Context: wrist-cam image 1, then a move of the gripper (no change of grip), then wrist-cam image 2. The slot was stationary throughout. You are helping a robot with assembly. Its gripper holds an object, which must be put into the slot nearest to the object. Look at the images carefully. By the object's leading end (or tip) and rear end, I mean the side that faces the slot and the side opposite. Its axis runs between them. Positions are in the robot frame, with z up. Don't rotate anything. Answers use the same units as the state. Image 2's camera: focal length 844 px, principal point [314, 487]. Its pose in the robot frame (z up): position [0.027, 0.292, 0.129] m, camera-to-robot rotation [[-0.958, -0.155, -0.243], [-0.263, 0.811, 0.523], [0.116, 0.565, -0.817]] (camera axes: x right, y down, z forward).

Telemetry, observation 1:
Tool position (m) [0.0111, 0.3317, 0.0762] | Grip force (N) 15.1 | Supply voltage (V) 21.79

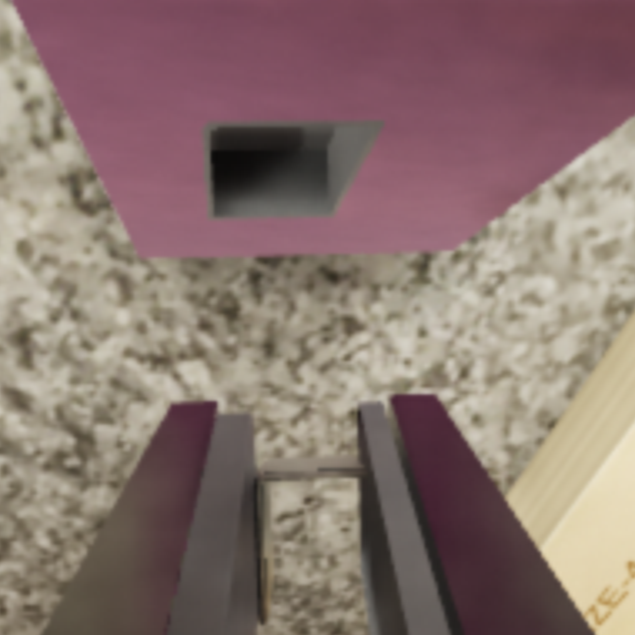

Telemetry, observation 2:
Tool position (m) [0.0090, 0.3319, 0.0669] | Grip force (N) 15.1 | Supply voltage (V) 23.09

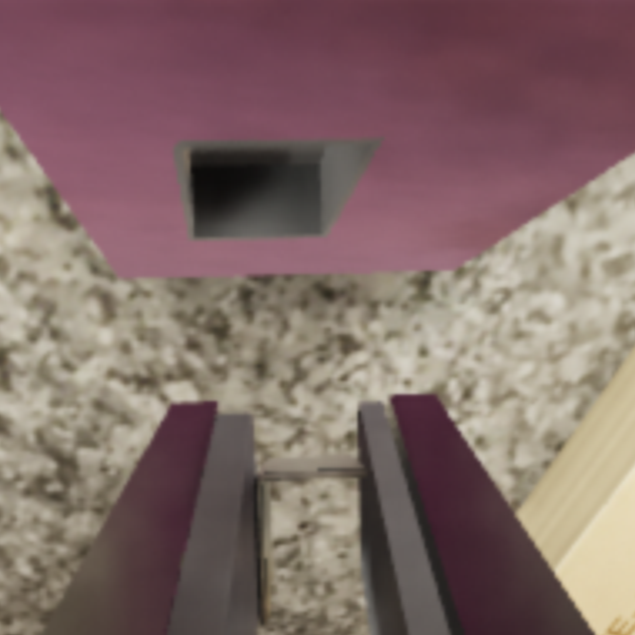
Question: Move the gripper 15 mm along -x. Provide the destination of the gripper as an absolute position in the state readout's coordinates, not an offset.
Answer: [-0.0060, 0.3319, 0.0669]
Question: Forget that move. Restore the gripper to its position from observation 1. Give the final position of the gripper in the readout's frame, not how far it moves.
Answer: [0.0111, 0.3317, 0.0762]
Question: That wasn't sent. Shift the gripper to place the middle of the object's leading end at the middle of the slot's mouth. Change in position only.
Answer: [0.0081, -0.0196, -0.0090]
